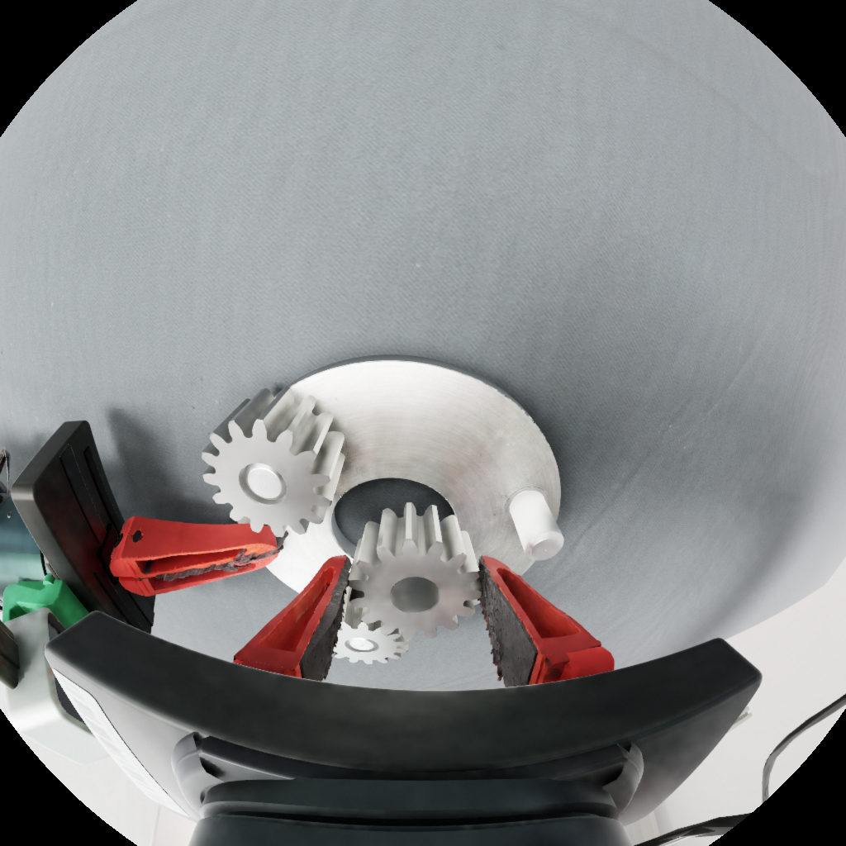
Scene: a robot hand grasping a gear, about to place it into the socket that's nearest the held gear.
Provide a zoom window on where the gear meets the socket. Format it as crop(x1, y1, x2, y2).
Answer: crop(260, 390, 510, 640)
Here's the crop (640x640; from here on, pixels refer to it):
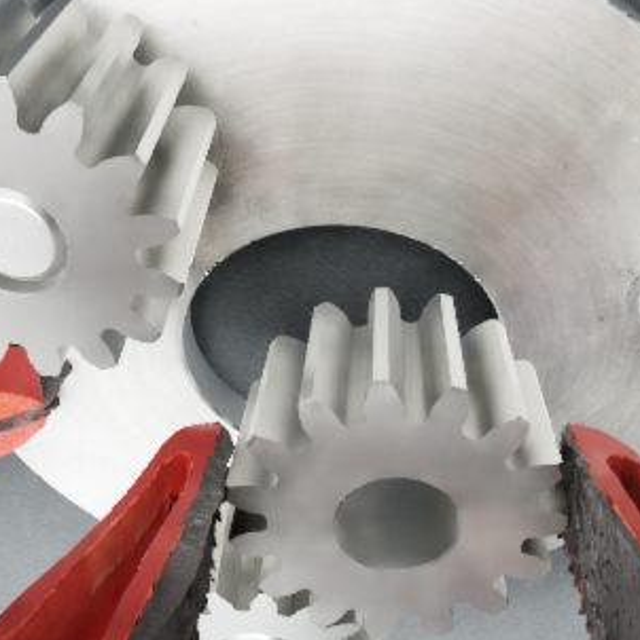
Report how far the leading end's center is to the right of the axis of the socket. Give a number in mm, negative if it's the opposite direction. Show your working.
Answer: Leading end at (395, 416), socket at (342, 357)
Gap along the axis ≈ 12.8 mm
Pushed straight in, it lands at (393, 357)
Its miss has a component of 51.8 px right
Scale that way ≈ 6.41 px/mm
Offset = 51.8 / 6.41 = 8.1 mm
Answer: +8.1
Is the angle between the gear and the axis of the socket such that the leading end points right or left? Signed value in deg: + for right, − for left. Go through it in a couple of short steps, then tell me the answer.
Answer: Leading end at (395, 416)
20 mm back along its center line: (396, 499)
If it were straight, that would be at (397, 525)
The difference has a component of 2.0 px left
At about 7.85 px/mm, that's 2.0 / 7.85 = 0.3 mm
Its tail end leans asin(0.3 / 20) = 1° that way, so its leading end points right
Answer: +1
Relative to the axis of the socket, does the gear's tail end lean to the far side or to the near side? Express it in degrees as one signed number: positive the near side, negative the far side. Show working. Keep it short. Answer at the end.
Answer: Leading end at (395, 416)
20 mm back along its center line: (396, 499)
If it were straight, that would be at (397, 525)
The difference has a component of 21.9 px to the near side
At about 4.53 px/mm, that's 21.9 / 4.53 = 4.8 mm
Its tail end leans asin(4.8 / 20) = 14° that way, so its leading end points to the far side
Answer: +14
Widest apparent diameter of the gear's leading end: 289 px
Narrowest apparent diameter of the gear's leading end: 237 px
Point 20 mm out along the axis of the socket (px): (338, 453)
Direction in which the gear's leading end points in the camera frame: [-0.03, -0.21, 0.98]
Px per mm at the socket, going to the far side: 4.6
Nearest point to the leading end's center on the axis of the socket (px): (339, 416)
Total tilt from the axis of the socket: 14°
